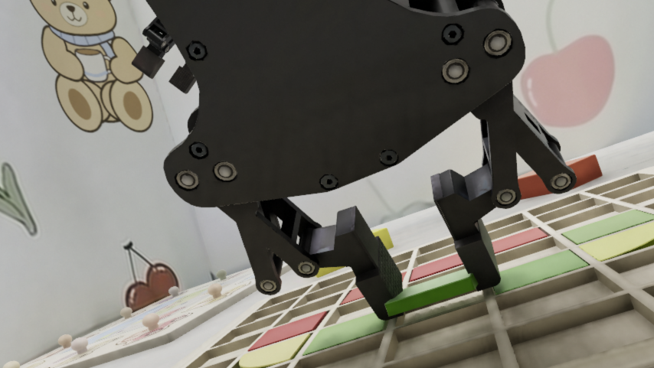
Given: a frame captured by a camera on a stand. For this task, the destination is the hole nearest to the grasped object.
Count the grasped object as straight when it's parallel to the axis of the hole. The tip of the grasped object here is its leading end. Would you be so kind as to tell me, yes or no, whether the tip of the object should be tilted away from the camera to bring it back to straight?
Yes
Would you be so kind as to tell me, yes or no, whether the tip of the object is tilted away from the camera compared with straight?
No
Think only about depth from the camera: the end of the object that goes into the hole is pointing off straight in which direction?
Toward the camera
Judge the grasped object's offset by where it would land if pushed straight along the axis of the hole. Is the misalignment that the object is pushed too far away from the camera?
No
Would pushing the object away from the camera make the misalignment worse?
No
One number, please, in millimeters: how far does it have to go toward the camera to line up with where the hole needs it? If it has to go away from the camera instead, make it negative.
-3.1 mm
